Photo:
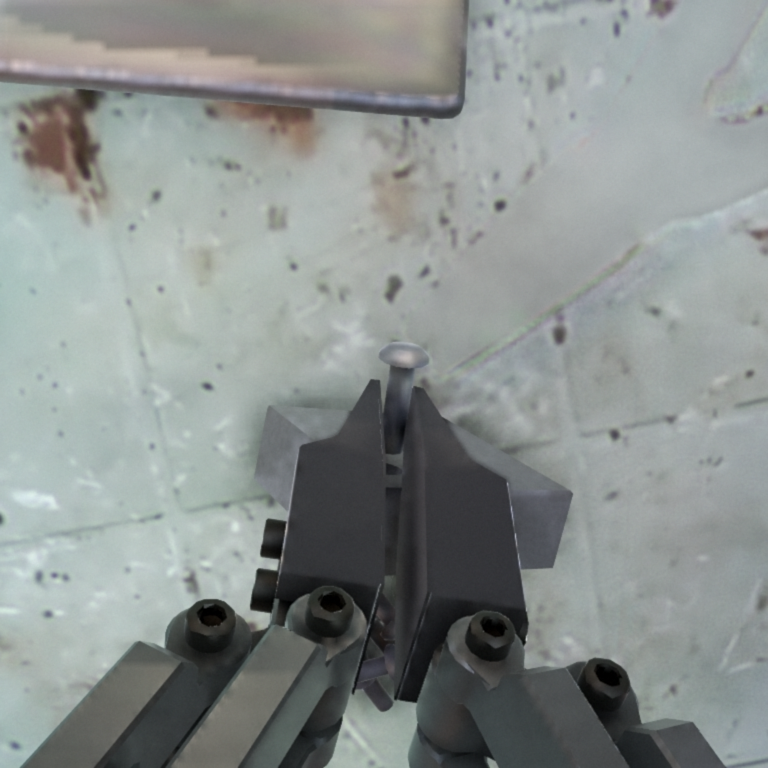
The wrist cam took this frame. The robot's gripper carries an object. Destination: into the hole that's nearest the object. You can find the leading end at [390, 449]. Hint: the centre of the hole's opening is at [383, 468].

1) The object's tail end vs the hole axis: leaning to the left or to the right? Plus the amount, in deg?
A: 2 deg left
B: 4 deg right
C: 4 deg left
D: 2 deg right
C
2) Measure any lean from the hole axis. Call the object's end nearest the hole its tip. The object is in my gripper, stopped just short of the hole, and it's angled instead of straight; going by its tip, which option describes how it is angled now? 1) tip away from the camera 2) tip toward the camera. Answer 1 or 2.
1
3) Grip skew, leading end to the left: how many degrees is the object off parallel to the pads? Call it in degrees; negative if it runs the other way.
-3
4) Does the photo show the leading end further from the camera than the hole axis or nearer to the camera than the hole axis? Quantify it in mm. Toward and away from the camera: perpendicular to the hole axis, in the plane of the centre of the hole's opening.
5.2 mm further
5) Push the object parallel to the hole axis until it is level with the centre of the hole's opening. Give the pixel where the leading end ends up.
[387, 460]
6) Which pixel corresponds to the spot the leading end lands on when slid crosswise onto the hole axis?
[386, 456]
